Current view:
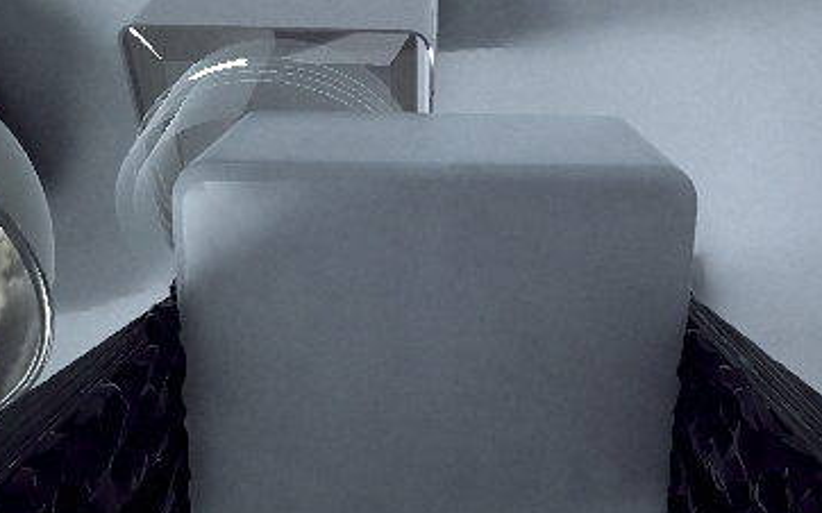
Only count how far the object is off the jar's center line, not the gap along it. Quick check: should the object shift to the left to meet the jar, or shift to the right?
It should shift to the left.

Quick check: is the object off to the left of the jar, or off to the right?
It's off to the right.

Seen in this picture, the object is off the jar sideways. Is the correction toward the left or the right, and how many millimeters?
Toward the left, 30.4 mm

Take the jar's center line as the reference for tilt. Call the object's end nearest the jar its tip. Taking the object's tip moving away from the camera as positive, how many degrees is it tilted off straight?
19°

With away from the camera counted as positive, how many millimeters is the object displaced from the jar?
-10.6 mm

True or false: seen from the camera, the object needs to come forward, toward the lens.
False

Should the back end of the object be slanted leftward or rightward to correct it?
It should be slanted rightward.
